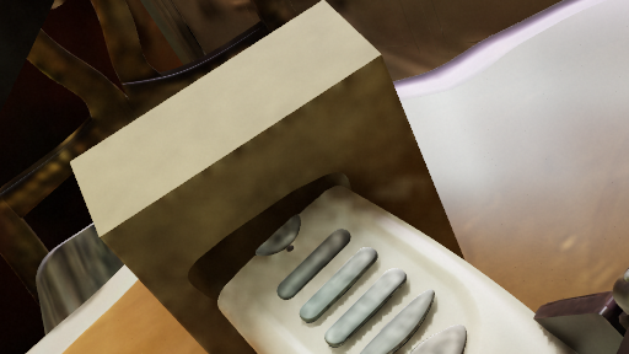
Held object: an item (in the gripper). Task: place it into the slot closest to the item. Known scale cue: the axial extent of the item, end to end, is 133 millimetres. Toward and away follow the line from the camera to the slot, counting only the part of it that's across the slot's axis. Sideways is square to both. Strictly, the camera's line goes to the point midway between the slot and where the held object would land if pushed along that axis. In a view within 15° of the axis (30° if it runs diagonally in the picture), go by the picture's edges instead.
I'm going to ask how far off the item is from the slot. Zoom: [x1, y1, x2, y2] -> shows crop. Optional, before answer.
[130, 14, 470, 354]
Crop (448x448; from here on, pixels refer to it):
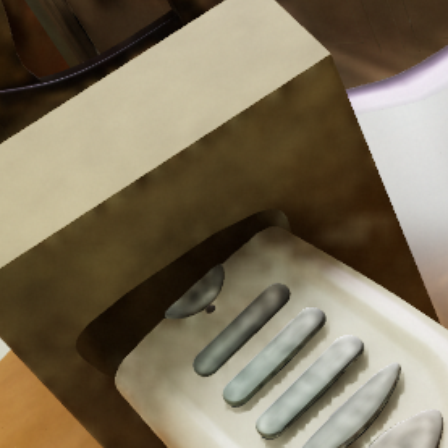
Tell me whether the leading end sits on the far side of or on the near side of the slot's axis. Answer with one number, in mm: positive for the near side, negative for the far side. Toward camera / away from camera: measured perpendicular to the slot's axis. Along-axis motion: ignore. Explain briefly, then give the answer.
Leading end at (206, 317), slot at (192, 298)
Gap along the axis ≈ 6.5 mm
Pushed straight in, it lands at (194, 298)
Its miss has a component of 0.9 px to the far side
Scale that way ≈ 3.16 px/mm
Offset = 0.9 / 3.16 = 0.3 mm
Final answer: -0.3
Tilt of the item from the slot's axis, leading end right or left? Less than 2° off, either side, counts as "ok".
Left
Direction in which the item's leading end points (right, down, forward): [-0.60, -0.40, 0.69]
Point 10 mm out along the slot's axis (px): (211, 327)
